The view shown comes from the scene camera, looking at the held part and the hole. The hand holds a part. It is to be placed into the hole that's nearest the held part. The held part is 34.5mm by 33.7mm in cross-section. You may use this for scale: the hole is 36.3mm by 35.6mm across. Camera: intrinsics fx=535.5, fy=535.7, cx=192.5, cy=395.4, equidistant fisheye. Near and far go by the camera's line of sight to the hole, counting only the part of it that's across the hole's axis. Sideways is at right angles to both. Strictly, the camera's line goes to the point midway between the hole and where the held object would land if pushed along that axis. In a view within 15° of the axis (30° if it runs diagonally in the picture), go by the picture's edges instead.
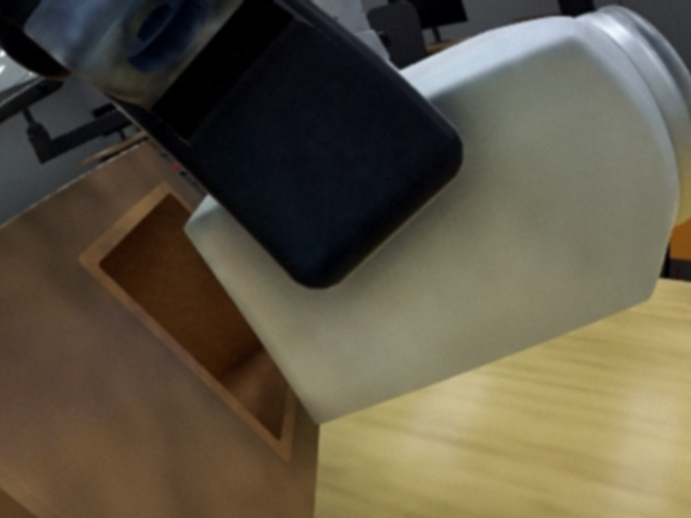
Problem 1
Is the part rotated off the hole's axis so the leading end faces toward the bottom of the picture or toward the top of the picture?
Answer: up
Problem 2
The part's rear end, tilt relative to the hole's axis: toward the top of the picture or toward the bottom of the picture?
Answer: down
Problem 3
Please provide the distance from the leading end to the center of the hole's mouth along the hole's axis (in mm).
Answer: 9 mm
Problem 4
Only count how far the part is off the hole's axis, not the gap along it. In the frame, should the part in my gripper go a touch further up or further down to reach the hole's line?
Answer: up
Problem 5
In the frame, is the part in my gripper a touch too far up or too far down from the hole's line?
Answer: down
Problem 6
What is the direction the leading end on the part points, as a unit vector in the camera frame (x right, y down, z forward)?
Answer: [-0.79, 0.33, 0.52]
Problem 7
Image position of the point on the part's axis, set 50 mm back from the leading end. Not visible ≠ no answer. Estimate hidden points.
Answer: (571, 143)
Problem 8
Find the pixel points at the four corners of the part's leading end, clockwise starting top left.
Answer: (231, 161), (326, 310), (316, 429), (179, 229)
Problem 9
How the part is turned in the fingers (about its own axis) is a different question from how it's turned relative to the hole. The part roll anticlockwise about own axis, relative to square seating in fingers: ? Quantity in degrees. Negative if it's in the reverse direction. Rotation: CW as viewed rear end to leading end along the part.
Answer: 17
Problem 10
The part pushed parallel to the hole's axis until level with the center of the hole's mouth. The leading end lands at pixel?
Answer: (228, 311)
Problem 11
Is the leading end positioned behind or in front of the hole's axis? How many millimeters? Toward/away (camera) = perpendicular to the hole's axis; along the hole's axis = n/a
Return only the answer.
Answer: 0 mm
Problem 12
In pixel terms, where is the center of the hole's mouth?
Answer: (218, 299)
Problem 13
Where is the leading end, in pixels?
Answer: (271, 278)
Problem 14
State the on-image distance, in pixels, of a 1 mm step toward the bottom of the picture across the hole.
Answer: 6.2
